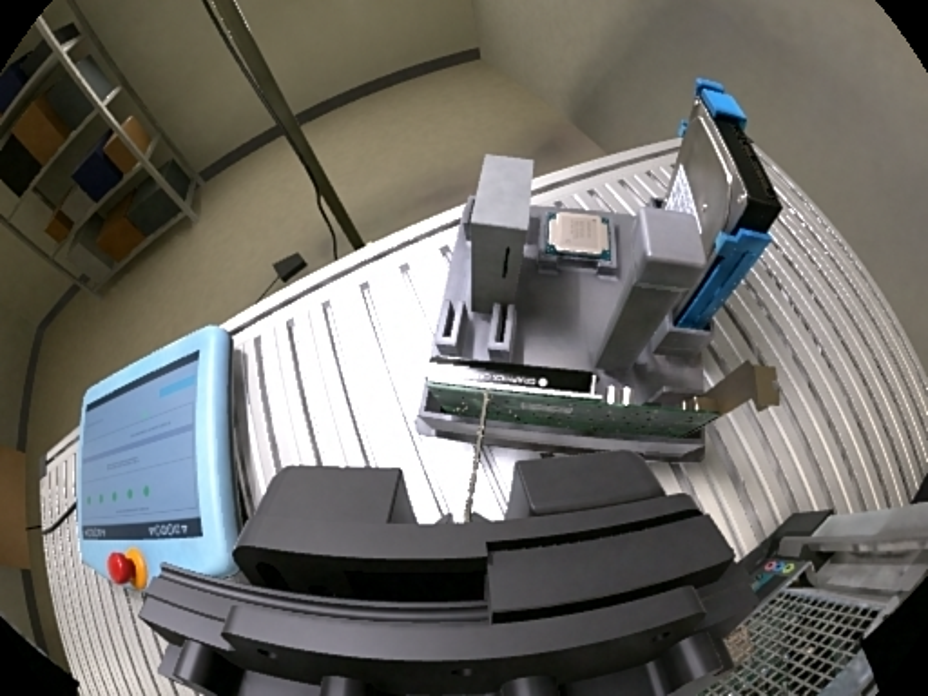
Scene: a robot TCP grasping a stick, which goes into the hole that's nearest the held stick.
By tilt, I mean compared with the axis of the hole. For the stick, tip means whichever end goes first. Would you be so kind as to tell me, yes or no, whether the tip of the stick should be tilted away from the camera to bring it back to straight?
No

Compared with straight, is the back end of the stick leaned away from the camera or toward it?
Toward the camera

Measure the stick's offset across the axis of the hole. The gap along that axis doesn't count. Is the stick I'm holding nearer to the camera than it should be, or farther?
It's nearer than it should be.

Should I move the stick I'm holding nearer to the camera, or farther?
I should move it farther.
